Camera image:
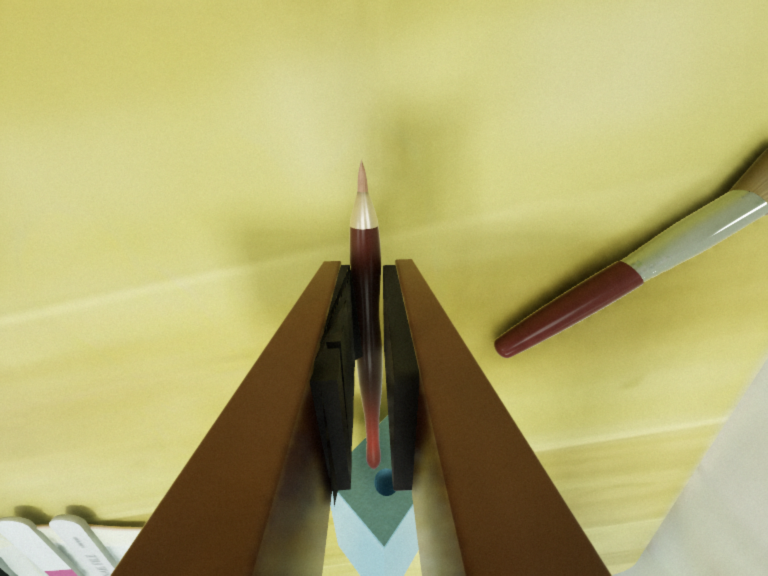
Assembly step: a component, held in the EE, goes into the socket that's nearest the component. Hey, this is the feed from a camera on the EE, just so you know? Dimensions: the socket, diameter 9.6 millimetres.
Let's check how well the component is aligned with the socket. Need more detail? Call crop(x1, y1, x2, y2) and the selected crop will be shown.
crop(320, 400, 420, 500)
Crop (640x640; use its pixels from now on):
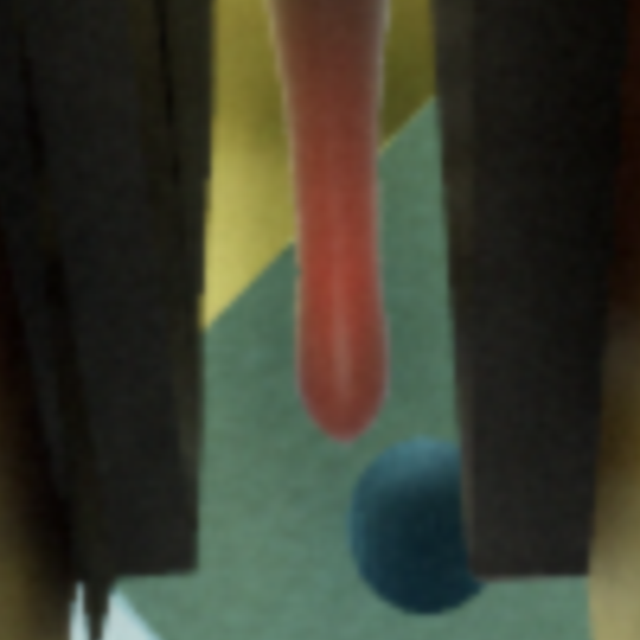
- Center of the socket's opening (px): (426,522)
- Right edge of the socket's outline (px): (505,519)
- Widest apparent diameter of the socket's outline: 176 px
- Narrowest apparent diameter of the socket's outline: 157 px
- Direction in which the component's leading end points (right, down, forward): [0.01, 0.88, 0.48]
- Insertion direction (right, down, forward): [0.00, 0.89, 0.46]
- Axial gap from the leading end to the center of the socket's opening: 2.2 mm
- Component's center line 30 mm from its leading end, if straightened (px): (333,123)
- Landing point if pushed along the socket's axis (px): (346,458)
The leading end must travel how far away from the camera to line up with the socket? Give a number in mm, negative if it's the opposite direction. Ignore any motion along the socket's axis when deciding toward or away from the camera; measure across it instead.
-3.8
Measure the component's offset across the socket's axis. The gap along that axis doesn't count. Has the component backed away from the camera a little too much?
Yes
